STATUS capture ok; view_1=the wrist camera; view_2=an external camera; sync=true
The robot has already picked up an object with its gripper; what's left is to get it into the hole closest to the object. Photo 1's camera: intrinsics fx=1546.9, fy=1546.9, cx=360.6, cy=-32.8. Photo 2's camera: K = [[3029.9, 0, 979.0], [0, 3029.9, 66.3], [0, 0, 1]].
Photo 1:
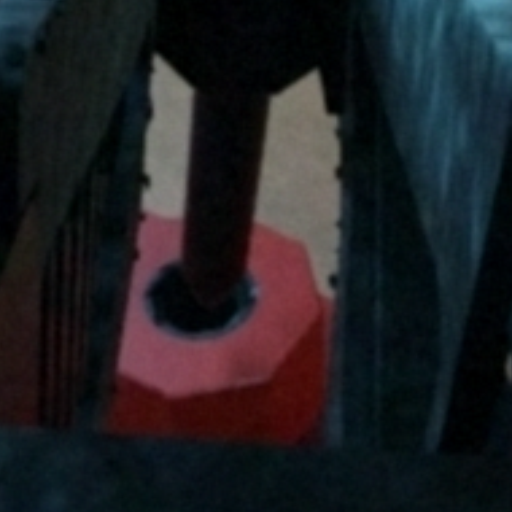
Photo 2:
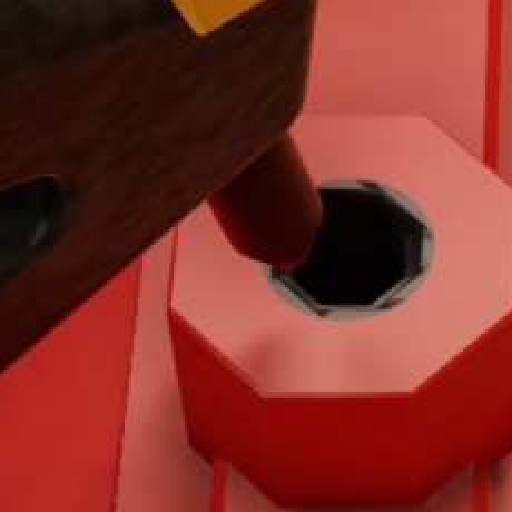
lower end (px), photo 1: [210, 296]
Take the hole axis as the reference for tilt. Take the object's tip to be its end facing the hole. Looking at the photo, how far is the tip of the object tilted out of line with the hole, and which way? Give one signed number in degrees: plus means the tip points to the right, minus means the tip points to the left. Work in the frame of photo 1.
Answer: -5°
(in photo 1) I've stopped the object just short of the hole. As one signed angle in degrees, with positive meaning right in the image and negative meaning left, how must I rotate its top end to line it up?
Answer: -5°
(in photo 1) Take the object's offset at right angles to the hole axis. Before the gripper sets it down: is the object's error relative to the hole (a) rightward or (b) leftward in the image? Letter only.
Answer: a
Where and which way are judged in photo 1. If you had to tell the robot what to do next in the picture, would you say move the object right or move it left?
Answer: I'd say move it left.
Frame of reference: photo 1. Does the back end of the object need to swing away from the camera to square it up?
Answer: Yes
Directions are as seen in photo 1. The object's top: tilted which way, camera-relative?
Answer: Toward the camera.
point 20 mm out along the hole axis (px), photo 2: [332, 59]
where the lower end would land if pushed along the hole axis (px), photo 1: [213, 333]
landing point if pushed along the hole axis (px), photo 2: [295, 296]
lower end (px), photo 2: [290, 251]
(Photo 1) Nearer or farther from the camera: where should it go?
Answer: farther
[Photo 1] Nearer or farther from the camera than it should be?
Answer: nearer
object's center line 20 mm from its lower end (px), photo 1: [223, 173]
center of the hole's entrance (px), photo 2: [347, 248]
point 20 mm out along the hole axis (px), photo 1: [187, 141]
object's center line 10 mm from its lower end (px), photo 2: [259, 189]
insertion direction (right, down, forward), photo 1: [0.00, 0.80, 0.60]
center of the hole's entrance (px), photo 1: [200, 295]
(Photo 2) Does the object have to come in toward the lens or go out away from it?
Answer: out
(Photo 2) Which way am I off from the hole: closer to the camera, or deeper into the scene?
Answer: Closer to the camera.
